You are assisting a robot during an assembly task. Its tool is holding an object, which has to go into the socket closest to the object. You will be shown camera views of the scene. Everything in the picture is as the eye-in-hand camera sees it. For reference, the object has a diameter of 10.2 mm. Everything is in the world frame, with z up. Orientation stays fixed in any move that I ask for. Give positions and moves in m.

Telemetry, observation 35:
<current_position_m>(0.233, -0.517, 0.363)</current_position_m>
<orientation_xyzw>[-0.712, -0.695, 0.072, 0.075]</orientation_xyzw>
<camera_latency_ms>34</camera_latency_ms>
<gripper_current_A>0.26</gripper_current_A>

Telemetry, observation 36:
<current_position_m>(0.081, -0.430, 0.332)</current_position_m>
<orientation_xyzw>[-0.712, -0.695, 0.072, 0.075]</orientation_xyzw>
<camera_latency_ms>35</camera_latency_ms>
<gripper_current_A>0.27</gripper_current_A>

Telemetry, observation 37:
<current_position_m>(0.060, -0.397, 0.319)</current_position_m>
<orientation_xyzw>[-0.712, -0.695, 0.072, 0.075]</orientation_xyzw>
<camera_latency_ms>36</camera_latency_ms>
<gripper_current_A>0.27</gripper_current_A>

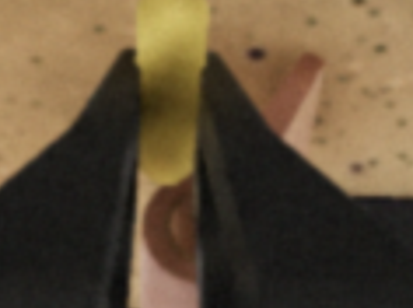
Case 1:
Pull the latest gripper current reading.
0.27 A

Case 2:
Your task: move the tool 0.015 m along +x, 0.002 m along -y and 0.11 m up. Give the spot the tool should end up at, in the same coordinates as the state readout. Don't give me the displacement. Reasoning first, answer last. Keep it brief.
Now at (0.060, -0.397, 0.319)
Move by (0.015, -0.002, 0.110)
x: 0.060 + 0.015 = 0.075
y: -0.397 - 0.002 = -0.399
z: 0.319 + 0.110 = 0.429
Final answer: (0.075, -0.399, 0.429)

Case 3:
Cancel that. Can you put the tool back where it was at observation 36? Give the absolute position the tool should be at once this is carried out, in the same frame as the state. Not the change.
(0.081, -0.430, 0.332)
